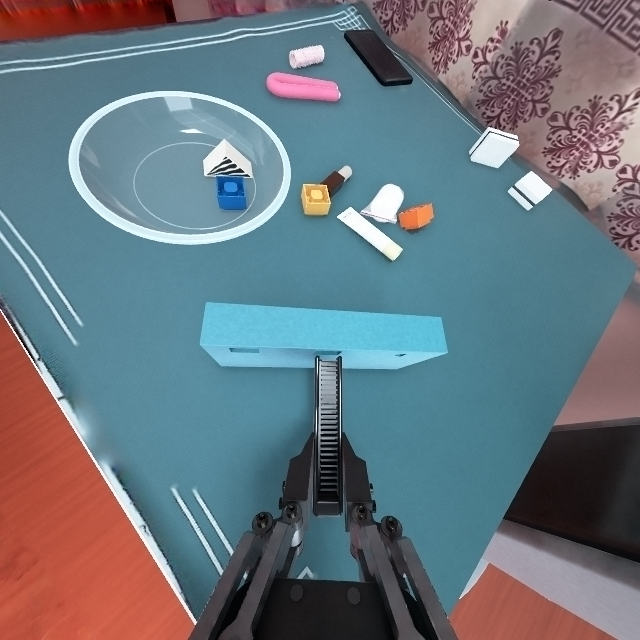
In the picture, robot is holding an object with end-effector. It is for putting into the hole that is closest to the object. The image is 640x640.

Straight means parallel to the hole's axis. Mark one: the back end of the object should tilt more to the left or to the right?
right
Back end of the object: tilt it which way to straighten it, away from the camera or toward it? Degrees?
Toward the camera, 6°
